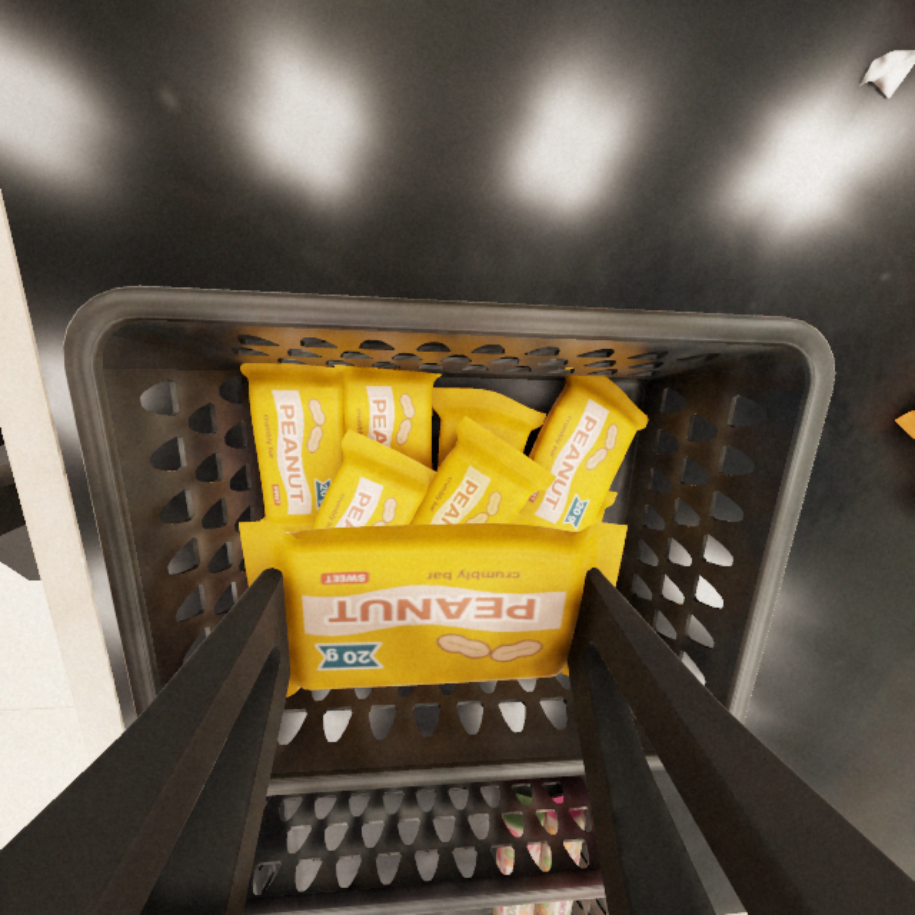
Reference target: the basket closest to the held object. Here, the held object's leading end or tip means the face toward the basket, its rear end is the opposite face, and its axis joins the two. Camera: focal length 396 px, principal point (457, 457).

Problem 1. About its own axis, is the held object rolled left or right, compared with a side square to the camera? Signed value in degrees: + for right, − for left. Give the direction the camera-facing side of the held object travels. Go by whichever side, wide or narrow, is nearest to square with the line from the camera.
5.0
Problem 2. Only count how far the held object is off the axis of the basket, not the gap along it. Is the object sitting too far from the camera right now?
No
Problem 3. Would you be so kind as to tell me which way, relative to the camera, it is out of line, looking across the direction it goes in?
Toward the camera
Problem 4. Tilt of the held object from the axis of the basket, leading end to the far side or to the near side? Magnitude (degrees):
near side, 4.2°
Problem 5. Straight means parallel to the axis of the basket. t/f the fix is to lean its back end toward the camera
true
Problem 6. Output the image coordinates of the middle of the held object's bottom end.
(435, 587)
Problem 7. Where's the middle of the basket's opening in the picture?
(473, 583)
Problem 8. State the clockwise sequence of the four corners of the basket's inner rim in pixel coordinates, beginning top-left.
(80, 313), (826, 345), (721, 753), (171, 787)
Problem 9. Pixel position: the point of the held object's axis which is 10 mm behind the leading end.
(438, 619)
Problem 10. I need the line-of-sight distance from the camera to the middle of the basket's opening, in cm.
12.2 cm
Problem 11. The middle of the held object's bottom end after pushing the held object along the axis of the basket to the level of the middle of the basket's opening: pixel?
(432, 535)
